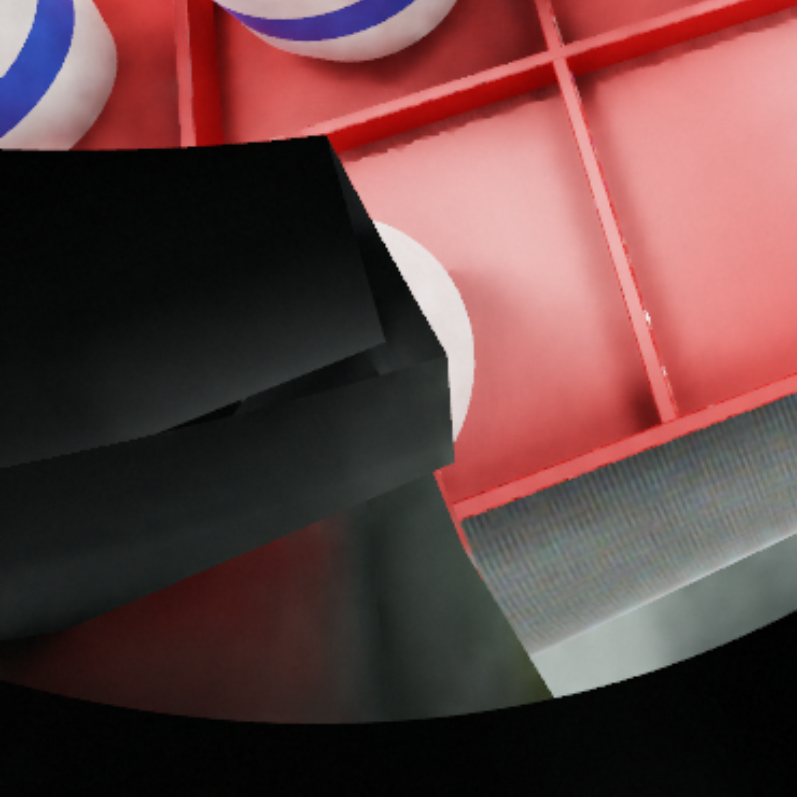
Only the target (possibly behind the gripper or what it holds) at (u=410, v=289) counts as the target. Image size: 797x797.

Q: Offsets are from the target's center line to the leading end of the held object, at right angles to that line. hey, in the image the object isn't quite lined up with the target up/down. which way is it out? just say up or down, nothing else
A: down
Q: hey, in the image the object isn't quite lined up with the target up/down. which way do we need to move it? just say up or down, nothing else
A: up
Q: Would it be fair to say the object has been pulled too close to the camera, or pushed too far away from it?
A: pushed
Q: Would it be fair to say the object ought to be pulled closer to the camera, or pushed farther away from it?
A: pulled
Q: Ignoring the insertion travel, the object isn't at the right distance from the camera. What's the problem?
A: It's too far from the camera.
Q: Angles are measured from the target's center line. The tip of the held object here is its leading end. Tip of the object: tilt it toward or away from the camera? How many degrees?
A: Toward, 9°
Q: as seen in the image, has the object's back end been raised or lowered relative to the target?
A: it's been lowered.
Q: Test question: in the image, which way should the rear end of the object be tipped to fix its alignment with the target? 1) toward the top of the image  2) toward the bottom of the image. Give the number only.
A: 1
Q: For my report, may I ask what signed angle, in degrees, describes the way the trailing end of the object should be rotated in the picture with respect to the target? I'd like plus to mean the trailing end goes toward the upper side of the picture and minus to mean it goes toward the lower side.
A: +10°
